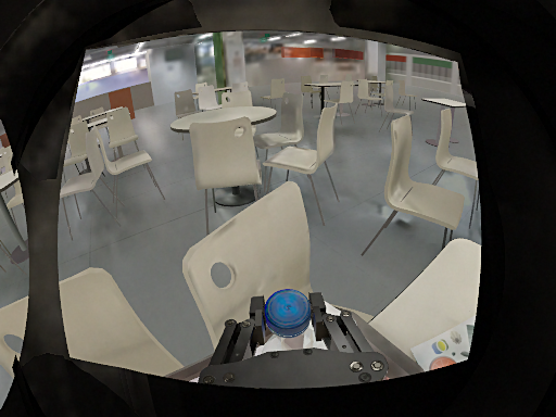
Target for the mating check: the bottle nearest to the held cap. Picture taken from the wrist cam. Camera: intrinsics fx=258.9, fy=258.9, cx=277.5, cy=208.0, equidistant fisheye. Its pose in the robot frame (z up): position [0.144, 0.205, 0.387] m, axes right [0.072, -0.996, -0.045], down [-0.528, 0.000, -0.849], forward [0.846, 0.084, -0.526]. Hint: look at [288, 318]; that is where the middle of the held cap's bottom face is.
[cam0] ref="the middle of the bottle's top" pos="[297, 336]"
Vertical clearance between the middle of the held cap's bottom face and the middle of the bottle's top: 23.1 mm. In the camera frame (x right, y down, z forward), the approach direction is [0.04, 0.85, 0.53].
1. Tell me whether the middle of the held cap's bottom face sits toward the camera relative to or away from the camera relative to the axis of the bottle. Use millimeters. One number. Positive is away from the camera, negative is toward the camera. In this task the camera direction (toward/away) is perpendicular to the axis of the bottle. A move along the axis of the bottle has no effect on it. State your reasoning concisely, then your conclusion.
Leading end at [288, 318], bottle at [297, 336]
Gap along the axis ≈ 23.1 mm
Pushed straight on, it lands at [288, 334]
Its miss has a component of 1.6 px away from the camera
Scale that way ≈ 1.08 px/mm
Offset = 1.6 / 1.08 = 1.5 mm
=> 1.5

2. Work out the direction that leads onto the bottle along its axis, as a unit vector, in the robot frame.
[0.00, 0.00, -1.00]

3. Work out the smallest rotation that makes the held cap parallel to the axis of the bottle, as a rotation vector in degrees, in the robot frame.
[0, 7, 0]

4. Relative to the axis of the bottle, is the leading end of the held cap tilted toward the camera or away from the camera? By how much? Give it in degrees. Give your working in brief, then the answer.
If it were straight, the held cap would be seen about 34° from end-on
It's seen about 26° from end-on
Its upper end leans 34 - 26 = 8° toward the camera, so its leading end points away from the camera
=> away, 8 deg

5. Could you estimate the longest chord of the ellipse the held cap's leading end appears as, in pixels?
44 px

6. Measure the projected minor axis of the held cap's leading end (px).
38 px

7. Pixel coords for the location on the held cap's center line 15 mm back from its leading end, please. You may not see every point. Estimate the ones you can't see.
[287, 308]

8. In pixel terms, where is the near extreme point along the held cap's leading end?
[288, 338]

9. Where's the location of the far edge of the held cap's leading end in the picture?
[288, 299]

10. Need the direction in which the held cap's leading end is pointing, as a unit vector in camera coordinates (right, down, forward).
[0.05, 0.77, 0.63]

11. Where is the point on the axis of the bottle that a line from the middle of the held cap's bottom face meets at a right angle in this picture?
[297, 320]
